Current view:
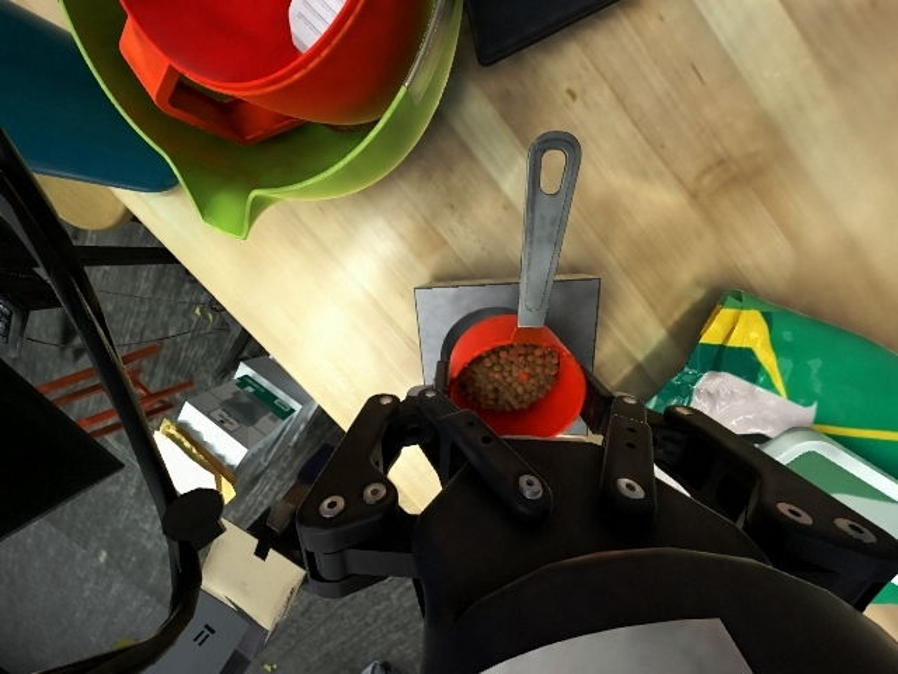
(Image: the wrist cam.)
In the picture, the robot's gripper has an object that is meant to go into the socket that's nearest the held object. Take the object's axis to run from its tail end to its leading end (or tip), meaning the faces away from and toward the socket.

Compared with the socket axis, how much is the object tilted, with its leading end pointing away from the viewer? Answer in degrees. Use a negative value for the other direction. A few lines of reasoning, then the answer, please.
If it were straight, the object would be seen about 23° from end-on
It's seen about 34° from end-on
Its tail end leans 34 - 23 = 11° away from the viewer, so its leading end points toward the viewer
Answer: -11
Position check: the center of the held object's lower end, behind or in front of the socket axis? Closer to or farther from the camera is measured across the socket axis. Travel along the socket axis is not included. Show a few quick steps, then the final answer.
Leading end at (505, 366), socket at (495, 363)
Gap along the axis ≈ 10.8 mm
Pushed straight in, it lands at (505, 359)
Its miss has a component of 3.4 px toward the viewer
Scale that way ≈ 1.36 px/mm
Offset = 3.4 / 1.36 = 2.5 mm
Answer: In front
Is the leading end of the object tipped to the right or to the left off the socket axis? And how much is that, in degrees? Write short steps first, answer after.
Leading end at (505, 366)
30 mm back along its center line: (514, 396)
If it were straight, that would be at (505, 387)
The difference has a component of 8.9 px to the right
At about 1.9 px/mm, that's 8.9 / 1.9 = 4.7 mm
Its tail end leans asin(4.7 / 30) = 9° that way, so its leading end points to the left
Answer: Left, 9°
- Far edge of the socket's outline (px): (495, 413)
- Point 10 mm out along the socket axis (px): (495, 368)
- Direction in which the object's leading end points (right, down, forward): [0.02, -0.45, 0.90]
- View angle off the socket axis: 22°
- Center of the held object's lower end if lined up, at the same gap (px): (495, 369)
